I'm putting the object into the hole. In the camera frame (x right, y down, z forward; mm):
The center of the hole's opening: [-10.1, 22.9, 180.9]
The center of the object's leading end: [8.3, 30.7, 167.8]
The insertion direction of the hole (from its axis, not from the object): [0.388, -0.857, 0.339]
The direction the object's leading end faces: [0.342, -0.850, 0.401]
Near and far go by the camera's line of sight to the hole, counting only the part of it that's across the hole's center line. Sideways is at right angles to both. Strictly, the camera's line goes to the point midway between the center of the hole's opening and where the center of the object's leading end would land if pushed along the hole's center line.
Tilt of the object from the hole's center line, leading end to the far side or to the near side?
Far side
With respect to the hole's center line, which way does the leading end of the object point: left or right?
Left
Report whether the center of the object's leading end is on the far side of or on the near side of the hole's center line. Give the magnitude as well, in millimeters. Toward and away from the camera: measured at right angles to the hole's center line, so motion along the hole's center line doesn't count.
11 mm to the near side
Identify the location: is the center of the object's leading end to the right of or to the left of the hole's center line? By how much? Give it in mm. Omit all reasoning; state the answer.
21 mm right
